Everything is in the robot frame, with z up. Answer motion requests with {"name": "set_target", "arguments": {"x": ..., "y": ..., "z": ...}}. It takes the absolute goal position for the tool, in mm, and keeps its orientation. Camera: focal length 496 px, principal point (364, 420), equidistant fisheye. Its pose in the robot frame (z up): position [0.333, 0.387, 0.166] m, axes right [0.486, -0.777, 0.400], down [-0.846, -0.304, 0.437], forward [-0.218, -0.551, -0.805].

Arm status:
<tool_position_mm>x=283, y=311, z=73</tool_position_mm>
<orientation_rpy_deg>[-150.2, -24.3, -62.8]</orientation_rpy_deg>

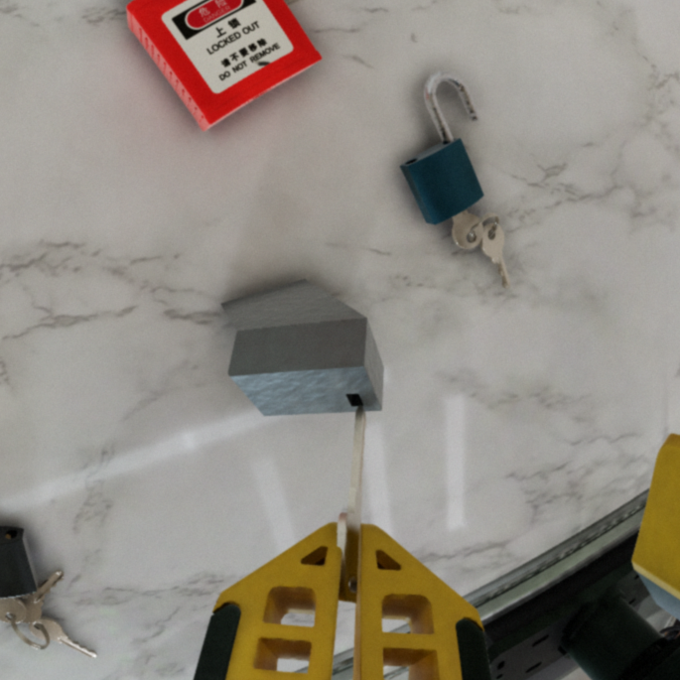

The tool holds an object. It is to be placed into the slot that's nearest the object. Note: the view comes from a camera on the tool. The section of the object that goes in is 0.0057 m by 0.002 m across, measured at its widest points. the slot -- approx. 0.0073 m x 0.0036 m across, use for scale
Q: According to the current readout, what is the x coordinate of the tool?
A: 283 mm
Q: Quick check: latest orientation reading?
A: [-150.2, -24.3, -62.8]
